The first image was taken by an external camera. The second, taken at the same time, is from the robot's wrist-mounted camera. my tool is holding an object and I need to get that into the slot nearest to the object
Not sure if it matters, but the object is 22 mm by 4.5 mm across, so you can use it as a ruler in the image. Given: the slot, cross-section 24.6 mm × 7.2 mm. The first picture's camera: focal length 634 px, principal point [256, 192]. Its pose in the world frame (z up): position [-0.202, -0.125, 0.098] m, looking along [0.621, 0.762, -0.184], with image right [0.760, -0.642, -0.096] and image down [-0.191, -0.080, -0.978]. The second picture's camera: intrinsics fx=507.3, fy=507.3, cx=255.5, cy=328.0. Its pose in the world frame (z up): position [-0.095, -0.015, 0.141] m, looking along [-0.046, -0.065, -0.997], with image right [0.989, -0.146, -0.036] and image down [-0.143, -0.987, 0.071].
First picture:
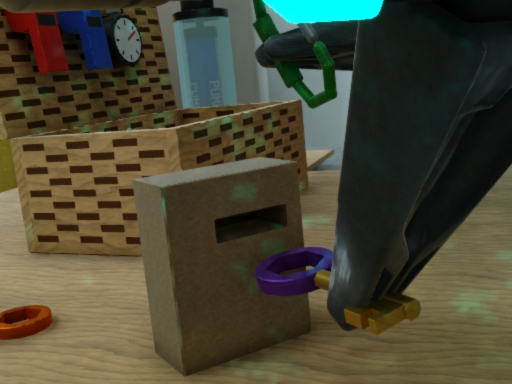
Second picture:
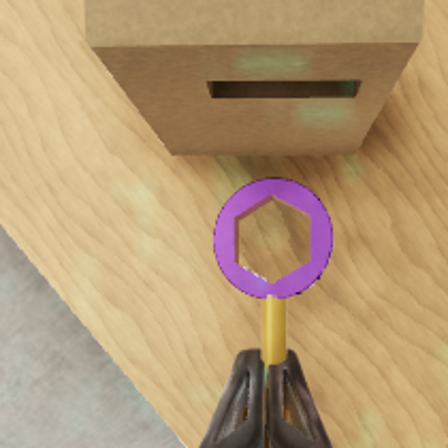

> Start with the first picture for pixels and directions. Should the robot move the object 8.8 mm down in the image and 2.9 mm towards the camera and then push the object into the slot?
Not yet. That move goes the wrong way. Twist the object 7.9° clockwise, as seen from its tail end. Shift the object 8.8 mm up in the image and 2.9 mm towards the camera. Then push it straight in.
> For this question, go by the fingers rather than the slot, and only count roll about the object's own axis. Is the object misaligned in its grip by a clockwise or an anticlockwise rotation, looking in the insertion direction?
Anticlockwise
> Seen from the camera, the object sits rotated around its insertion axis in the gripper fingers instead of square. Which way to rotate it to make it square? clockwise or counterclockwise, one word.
clockwise
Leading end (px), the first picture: [273, 262]
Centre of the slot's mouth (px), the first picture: [252, 223]
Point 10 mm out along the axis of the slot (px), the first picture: [270, 228]
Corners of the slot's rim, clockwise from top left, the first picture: [214, 219], [285, 203], [287, 226], [216, 243]
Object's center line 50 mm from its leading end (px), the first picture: [402, 307]
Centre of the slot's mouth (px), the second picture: [283, 89]
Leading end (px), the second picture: [273, 180]
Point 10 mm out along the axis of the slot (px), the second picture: [283, 152]
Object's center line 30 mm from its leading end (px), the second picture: [273, 343]
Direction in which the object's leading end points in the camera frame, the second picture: [0.00, -1.00, -0.06]
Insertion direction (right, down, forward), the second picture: [0.01, -1.00, -0.07]
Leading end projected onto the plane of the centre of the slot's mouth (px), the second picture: [273, 109]
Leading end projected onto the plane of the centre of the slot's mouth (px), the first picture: [250, 254]
